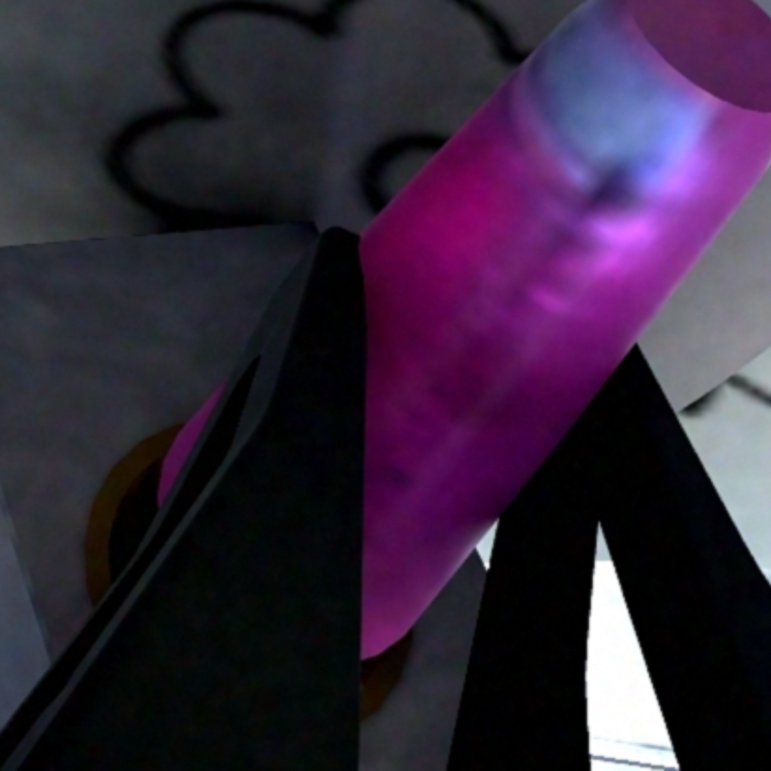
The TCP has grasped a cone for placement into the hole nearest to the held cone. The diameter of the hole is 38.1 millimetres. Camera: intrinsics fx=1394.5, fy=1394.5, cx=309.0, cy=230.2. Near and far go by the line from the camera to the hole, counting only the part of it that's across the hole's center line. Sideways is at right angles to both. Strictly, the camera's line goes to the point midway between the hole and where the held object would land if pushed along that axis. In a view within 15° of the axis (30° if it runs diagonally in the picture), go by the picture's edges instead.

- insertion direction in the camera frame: [-0.40, 0.61, 0.68]
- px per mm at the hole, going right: 8.0
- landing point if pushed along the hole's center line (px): (268, 557)
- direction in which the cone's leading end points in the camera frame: [-0.40, 0.61, 0.69]
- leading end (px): (300, 520)
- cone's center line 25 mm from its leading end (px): (390, 415)
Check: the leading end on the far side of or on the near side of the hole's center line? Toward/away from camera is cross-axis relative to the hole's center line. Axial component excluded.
far side
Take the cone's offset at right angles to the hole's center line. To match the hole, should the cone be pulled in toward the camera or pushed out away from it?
Pulled in
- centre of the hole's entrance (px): (255, 571)
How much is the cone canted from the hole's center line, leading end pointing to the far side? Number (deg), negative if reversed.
0.4
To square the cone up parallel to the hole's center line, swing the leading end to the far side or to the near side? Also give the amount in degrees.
0.4° to the near side
